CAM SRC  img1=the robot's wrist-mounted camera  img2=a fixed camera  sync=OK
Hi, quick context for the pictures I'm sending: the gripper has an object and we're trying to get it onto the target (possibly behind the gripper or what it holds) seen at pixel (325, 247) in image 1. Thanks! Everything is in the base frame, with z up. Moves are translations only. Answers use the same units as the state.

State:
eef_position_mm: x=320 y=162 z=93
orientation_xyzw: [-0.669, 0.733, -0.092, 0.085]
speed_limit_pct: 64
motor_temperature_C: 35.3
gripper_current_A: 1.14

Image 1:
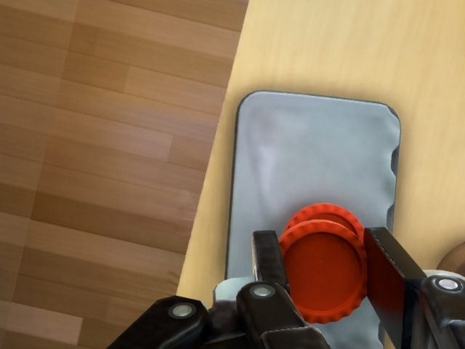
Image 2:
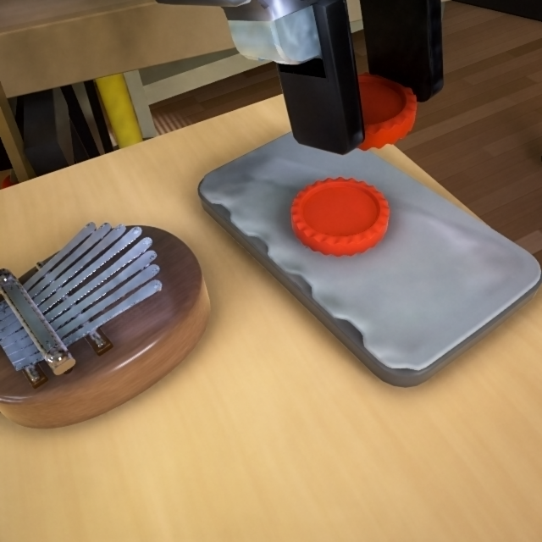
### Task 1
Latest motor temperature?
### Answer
35.3 C

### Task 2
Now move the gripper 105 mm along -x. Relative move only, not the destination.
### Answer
x=-105 y=0 z=0
